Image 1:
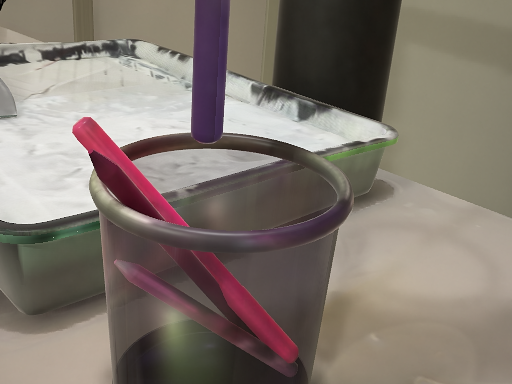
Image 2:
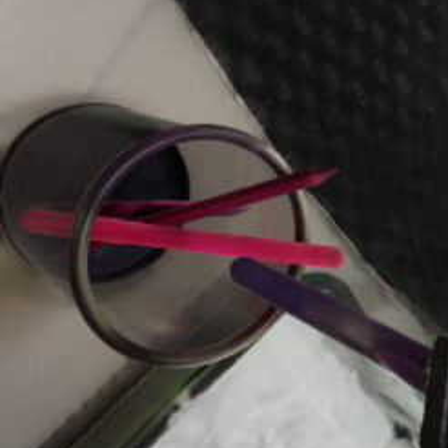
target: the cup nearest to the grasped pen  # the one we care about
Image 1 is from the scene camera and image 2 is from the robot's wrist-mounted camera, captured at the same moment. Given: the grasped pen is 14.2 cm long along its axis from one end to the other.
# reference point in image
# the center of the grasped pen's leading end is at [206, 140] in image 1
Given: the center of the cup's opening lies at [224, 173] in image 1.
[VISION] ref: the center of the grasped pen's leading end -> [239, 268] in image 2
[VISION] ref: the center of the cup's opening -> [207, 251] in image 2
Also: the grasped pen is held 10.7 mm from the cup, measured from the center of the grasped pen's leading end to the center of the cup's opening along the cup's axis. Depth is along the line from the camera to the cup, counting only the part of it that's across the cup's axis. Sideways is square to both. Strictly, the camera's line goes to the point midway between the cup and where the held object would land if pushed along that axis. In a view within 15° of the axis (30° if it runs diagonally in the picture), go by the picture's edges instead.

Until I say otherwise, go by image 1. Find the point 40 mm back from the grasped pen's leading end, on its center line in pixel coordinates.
[212, 24]

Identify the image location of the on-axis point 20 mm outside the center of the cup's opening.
[227, 119]

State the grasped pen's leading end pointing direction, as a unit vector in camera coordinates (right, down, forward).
[-0.08, 0.91, 0.41]

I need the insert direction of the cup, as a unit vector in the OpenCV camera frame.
[-0.07, 0.91, 0.41]

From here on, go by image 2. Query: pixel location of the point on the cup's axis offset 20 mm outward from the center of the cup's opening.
[236, 267]

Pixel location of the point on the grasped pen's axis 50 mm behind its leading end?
[320, 312]

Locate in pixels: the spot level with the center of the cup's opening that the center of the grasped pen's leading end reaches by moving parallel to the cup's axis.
[224, 259]

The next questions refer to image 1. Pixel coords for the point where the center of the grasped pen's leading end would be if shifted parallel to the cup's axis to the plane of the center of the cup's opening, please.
[205, 168]

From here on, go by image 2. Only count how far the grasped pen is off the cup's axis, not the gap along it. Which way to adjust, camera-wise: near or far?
Near.
